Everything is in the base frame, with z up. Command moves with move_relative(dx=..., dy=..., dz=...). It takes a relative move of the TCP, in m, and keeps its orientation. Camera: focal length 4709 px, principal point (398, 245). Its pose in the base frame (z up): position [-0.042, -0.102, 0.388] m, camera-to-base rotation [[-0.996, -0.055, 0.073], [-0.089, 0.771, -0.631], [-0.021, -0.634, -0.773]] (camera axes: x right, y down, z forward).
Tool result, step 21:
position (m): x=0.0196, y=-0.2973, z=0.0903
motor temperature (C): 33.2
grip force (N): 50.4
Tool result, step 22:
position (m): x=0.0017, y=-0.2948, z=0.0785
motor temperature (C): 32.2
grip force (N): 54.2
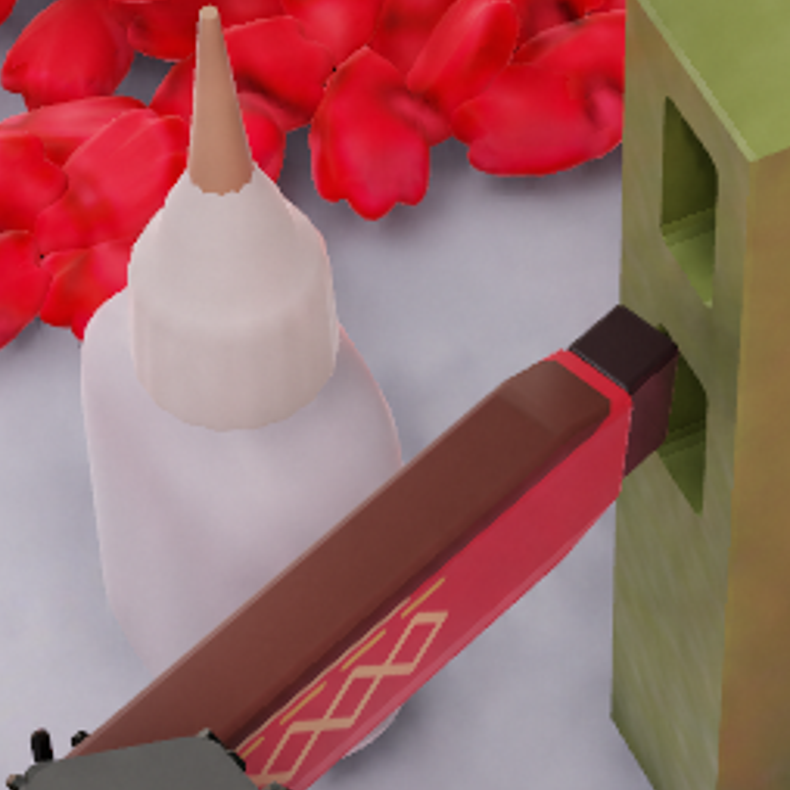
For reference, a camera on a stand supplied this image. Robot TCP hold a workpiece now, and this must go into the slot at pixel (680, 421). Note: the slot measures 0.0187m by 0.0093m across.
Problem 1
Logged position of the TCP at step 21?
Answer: x=0.0196, y=-0.2973, z=0.0903
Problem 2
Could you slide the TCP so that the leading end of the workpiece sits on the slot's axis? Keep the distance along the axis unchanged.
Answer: move_relative(dx=0.0012, dy=-0.0021, dz=-0.0128)
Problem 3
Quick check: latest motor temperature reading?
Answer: 32.2 C
